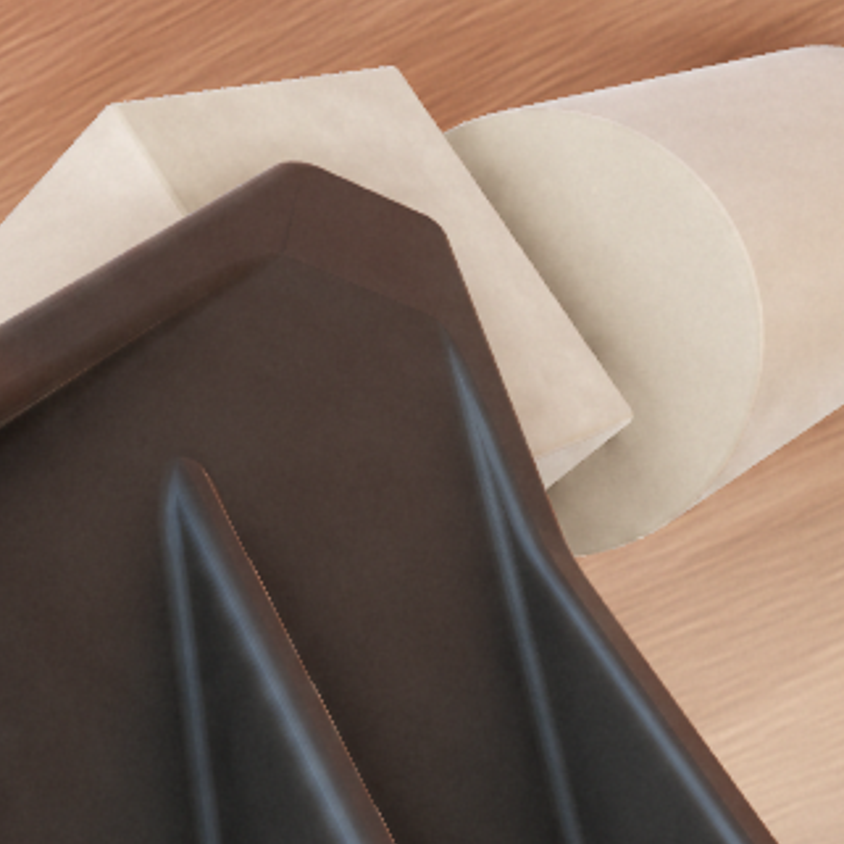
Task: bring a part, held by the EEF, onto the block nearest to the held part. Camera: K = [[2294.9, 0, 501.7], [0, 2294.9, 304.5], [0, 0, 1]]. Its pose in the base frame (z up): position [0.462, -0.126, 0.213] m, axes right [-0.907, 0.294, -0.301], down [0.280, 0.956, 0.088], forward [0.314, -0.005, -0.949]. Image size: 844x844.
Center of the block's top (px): (539, 335)
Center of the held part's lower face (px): (376, 361)
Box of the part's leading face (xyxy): [144, 61, 641, 642]
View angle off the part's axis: 37 degrees
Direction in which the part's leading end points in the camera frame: [0.53, -0.17, 0.83]
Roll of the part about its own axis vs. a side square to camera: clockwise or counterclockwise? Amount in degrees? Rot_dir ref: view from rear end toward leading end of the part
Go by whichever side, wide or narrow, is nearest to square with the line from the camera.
Counterclockwise, 19 degrees
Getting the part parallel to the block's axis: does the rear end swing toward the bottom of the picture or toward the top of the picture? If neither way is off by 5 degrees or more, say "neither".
neither
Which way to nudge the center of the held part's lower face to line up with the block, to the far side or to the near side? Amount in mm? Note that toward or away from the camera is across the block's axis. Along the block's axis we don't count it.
Near side, 10.1 mm
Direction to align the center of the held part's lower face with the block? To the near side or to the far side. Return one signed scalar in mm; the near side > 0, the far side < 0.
10.1
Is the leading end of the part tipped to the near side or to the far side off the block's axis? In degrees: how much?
Near side, 16 degrees
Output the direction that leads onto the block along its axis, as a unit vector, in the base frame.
[0.00, 0.00, -1.00]
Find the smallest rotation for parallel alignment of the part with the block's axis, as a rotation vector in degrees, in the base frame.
[1, -16, 0]
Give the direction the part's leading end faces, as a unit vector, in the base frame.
[-0.27, -0.01, -0.96]
